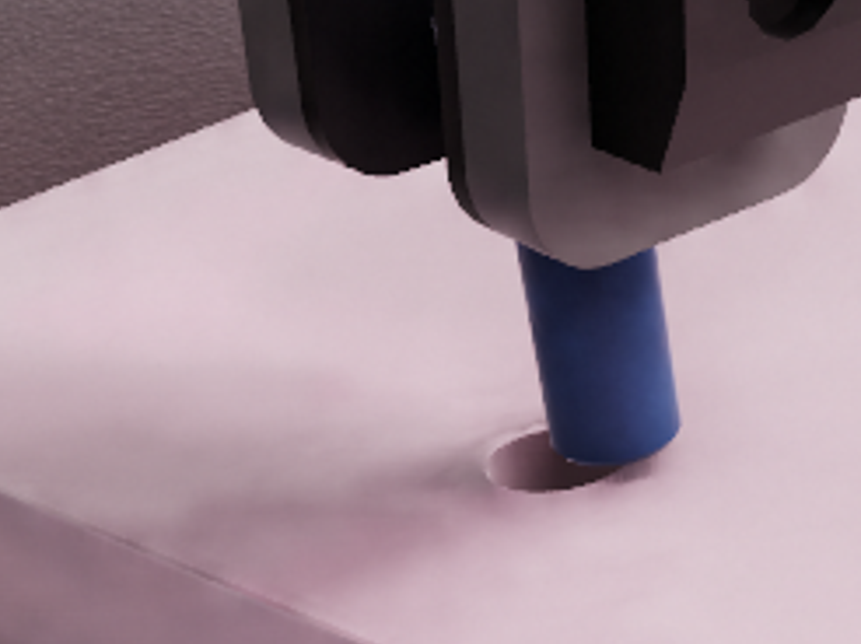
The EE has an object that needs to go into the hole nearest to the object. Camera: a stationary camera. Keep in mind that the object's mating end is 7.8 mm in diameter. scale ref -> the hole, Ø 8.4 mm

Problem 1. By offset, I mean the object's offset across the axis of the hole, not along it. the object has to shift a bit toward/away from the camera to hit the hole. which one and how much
away, 1.2 mm
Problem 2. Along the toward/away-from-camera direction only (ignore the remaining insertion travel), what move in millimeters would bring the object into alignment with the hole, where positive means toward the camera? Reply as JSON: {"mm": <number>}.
{"mm": -1.2}
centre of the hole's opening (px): (557, 456)
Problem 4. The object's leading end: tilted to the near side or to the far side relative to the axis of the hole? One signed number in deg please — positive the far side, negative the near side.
2
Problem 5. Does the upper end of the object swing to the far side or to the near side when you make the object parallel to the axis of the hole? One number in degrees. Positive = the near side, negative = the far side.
-2
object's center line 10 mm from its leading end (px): (591, 281)
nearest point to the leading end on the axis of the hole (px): (554, 438)
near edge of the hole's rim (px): (560, 488)
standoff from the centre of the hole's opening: 1.2 mm
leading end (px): (616, 438)
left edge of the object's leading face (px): (551, 448)
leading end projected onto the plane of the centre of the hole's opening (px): (619, 456)
